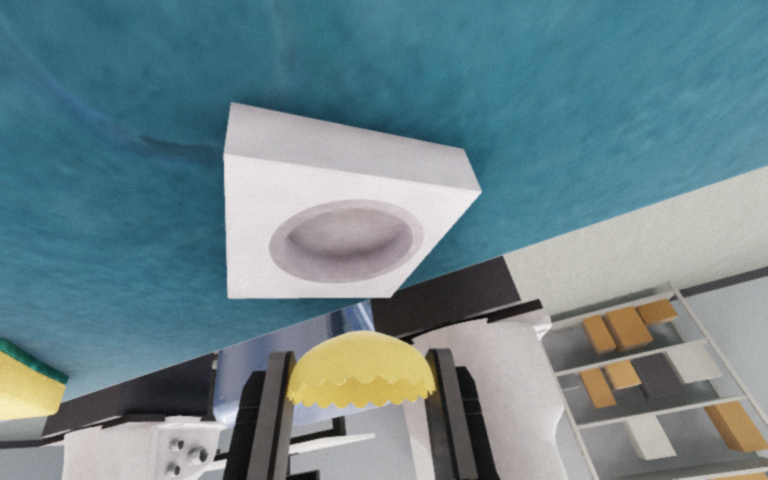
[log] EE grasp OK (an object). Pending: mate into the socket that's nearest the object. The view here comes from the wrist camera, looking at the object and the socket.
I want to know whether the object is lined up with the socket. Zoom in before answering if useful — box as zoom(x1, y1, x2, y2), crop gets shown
zoom(180, 130, 510, 460)
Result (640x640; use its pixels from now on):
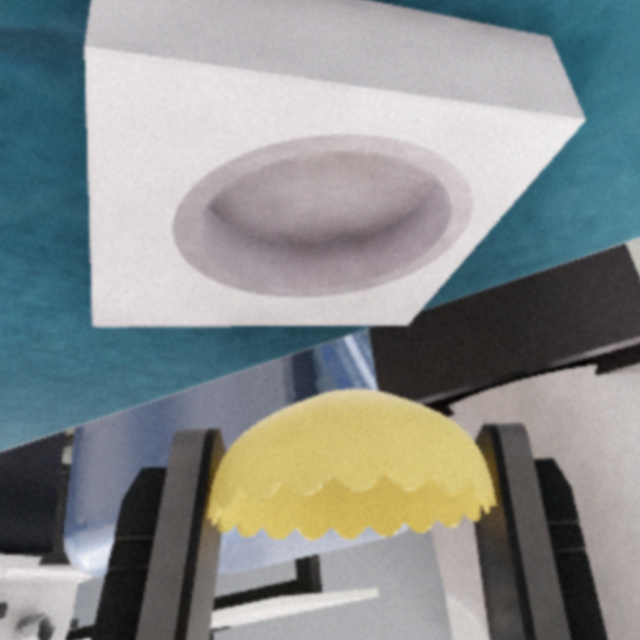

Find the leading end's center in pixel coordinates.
(350, 403)

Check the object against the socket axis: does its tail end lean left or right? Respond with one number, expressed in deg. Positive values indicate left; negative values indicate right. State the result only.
6

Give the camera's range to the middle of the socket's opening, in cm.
12.5 cm

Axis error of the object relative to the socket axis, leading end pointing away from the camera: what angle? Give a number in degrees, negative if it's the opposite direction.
1

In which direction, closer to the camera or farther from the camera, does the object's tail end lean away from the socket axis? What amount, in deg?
Closer, 1°

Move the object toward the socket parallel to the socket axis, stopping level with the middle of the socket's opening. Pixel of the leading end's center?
(332, 260)

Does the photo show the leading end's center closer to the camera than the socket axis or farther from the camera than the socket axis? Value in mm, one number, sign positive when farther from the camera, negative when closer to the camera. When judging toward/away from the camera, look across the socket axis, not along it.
12.3

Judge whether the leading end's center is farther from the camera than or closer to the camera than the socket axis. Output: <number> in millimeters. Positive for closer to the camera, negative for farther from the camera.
-12.3

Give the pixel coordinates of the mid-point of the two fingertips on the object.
(352, 469)

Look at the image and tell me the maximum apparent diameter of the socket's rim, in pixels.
255 px

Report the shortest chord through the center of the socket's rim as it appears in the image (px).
134 px

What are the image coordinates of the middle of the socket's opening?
(328, 230)
